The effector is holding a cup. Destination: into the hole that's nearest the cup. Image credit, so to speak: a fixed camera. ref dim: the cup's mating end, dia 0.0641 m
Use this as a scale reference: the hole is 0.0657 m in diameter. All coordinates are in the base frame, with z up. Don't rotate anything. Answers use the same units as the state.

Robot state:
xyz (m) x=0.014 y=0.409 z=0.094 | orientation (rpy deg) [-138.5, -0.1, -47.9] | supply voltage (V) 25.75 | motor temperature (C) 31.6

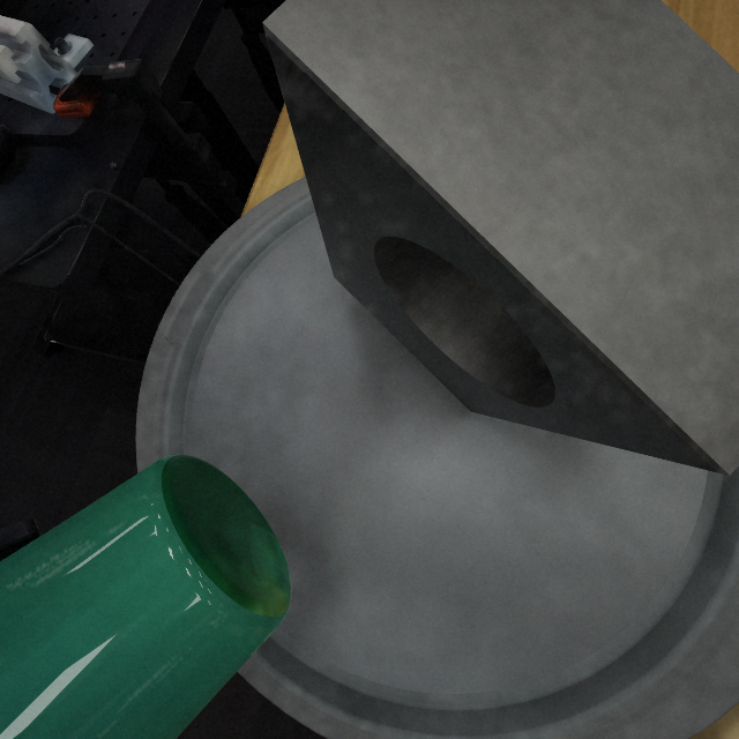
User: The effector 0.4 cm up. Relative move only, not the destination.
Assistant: x=0.000 y=0.000 z=0.004
